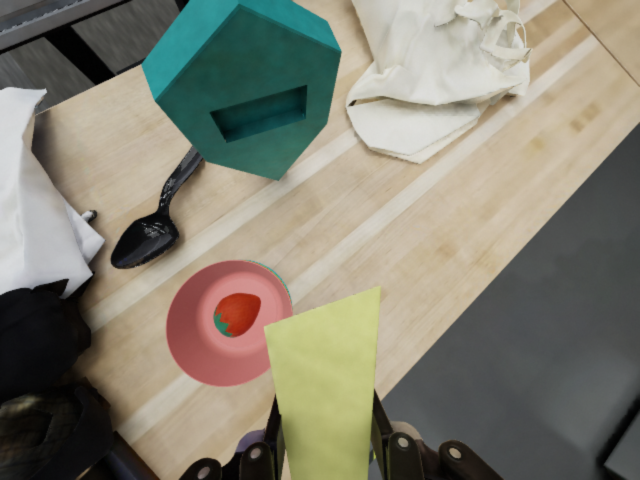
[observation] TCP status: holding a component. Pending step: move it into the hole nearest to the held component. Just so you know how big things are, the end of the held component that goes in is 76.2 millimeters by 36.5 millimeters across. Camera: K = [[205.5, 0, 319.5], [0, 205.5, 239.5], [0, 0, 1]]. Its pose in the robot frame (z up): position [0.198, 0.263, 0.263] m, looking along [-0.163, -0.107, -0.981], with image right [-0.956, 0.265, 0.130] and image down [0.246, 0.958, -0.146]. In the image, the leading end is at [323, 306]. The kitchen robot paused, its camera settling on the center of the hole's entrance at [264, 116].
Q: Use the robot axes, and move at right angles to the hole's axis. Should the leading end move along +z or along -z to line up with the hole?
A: -z

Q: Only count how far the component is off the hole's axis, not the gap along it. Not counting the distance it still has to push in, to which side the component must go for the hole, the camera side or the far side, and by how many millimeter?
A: To the far side, 17 mm.

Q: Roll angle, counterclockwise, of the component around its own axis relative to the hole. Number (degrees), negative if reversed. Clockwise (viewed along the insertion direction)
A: +2.3

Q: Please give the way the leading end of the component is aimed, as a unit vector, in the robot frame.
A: [0.03, -0.97, -0.22]

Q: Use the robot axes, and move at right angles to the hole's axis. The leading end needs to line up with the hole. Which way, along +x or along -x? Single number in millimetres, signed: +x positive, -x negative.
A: -16

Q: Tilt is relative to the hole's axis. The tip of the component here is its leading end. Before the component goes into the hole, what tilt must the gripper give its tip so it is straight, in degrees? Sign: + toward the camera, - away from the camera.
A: +13.6°

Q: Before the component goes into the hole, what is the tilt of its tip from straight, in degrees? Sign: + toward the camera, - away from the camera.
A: -13.6°

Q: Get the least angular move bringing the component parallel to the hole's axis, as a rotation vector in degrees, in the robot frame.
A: [-13, -2, 6]

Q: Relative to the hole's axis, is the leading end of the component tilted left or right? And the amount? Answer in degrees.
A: Right, 4.0 degrees

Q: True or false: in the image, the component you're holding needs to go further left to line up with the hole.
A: False

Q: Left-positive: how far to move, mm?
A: -14 mm

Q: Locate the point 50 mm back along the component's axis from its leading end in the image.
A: [349, 387]

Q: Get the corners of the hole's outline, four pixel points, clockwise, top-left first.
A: [209, 112], [307, 84], [305, 119], [226, 143]

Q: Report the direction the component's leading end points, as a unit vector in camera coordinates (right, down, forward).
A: [-0.32, -0.89, 0.32]

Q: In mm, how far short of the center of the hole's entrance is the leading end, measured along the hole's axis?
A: 160 mm

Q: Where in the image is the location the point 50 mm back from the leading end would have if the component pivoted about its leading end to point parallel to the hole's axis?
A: [352, 376]

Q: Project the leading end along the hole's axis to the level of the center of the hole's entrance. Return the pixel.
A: [241, 106]
